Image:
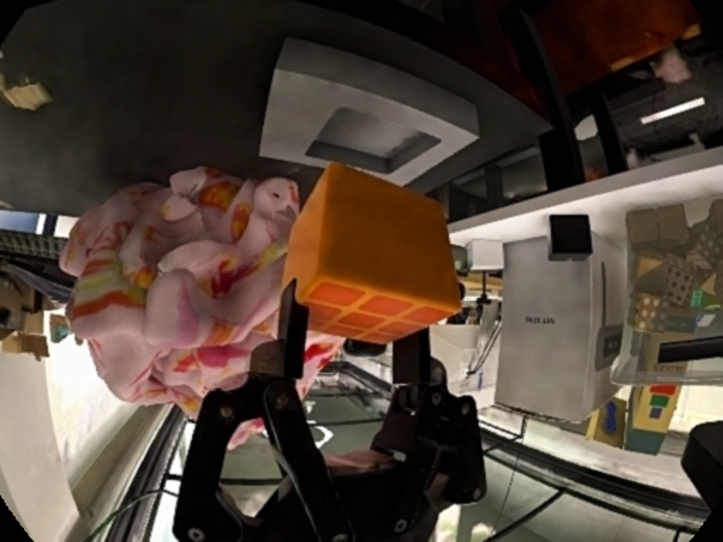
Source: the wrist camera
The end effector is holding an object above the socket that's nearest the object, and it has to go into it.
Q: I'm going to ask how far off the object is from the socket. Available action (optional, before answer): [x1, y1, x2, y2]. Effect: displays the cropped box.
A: [140, 0, 560, 420]
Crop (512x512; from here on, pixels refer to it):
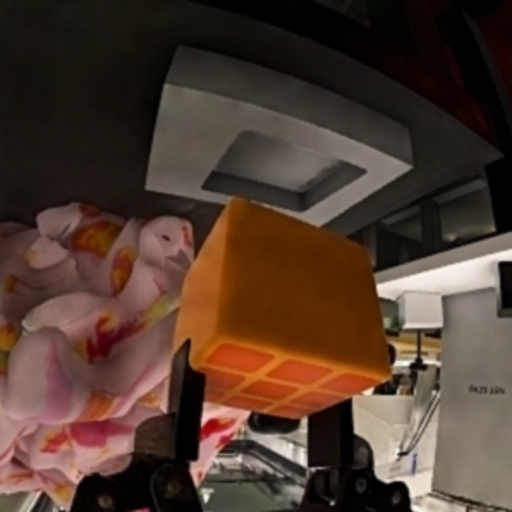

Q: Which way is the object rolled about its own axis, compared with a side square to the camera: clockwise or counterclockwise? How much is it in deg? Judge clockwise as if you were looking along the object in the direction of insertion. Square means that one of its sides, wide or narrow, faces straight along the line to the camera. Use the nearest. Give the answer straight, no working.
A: clockwise, 21°

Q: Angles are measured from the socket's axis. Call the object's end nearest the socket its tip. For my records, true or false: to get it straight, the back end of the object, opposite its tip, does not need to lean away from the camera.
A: False

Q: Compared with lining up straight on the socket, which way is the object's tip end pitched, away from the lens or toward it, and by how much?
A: Away from the lens, 23°

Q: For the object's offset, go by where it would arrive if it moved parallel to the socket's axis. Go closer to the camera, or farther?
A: Farther.

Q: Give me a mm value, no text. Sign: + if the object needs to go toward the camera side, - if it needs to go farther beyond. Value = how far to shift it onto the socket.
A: -5.7
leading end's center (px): (270, 260)
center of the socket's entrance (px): (278, 178)
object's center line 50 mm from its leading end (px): (262, 374)
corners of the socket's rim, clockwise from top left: (233, 125), (368, 170), (308, 215), (200, 189)
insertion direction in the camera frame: [0.07, -0.99, 0.12]
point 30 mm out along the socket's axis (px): (273, 236)
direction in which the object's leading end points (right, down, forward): [0.06, -0.86, 0.50]
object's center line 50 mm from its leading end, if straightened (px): (261, 384)
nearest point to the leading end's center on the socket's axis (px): (271, 265)
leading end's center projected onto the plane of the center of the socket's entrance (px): (277, 171)
